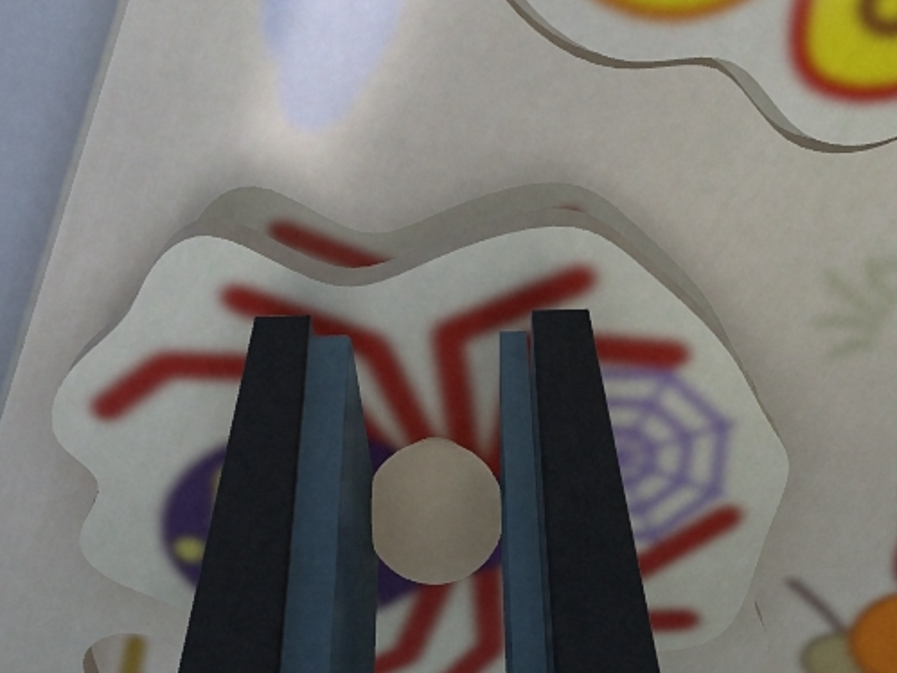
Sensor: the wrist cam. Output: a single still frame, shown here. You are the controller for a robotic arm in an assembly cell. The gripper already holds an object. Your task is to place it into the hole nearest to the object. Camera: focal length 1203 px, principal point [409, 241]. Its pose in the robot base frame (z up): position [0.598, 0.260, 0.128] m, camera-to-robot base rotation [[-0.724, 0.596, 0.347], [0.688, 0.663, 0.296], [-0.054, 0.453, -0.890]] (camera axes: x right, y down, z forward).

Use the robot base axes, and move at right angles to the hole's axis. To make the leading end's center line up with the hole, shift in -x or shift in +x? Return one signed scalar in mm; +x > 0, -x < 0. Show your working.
Move right ≈ 0.7 mm, along [-0.69, 0.73, 0.00]
Move away from the camera ≈ 3.4 mm, along [0.73, 0.69, 0.00]
x: 0.7 × -0.69 + 3.4 × 0.73 = 2.0 mm
Answer: 2.0

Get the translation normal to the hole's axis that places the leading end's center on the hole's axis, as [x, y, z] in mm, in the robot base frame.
[1.9, 2.8, 0.0]

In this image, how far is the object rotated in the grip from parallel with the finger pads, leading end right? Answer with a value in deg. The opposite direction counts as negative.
0

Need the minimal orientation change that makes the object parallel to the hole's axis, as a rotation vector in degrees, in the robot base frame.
[1, 0, 0]

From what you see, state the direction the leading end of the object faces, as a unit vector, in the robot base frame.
[0.01, -0.02, -1.00]

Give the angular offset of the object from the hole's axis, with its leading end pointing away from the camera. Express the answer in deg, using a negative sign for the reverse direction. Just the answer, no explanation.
0

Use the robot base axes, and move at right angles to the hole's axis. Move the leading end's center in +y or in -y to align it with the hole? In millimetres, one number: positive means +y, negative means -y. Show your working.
Move right ≈ 0.7 mm, along [-0.69, 0.73, 0.00]
Move away from the camera ≈ 3.4 mm, along [0.73, 0.69, 0.00]
y: 0.7 × 0.73 + 3.4 × 0.69 = 2.9 mm
Answer: 2.9

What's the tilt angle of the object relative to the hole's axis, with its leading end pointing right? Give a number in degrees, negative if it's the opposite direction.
-1

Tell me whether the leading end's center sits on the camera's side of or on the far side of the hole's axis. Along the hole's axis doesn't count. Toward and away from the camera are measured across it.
camera's side

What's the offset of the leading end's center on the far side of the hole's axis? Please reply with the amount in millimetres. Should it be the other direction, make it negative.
-3.4

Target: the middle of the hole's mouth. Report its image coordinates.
[426, 426]

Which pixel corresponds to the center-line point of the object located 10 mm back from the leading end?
[411, 548]

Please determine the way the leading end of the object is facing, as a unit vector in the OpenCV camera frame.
[0.04, -0.46, 0.89]

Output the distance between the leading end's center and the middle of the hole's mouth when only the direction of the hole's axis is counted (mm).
13.1

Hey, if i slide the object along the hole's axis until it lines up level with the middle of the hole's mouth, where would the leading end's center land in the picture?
[421, 399]

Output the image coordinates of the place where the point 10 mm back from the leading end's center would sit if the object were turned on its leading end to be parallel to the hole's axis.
[410, 547]
